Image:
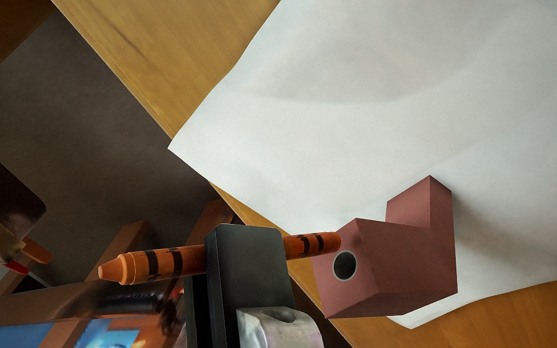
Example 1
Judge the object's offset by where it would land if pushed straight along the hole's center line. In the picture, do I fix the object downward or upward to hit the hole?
Fix it downward in the picture.

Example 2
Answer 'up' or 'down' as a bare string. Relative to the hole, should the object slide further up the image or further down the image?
down

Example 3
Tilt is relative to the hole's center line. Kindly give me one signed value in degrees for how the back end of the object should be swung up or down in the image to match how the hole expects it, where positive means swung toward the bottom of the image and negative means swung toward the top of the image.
-9°

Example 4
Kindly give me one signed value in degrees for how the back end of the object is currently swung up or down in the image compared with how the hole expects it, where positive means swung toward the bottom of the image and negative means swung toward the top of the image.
+9°

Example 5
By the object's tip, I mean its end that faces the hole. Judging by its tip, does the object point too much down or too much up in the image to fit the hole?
up

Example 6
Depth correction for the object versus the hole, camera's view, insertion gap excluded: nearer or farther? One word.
farther

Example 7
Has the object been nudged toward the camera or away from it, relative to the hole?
Toward it

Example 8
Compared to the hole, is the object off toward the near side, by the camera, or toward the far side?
Toward the near side, 5 mm.

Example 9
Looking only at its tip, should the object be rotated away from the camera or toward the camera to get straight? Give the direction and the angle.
Toward the camera, 4°

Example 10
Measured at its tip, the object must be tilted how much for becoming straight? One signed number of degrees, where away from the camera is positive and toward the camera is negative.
-4°
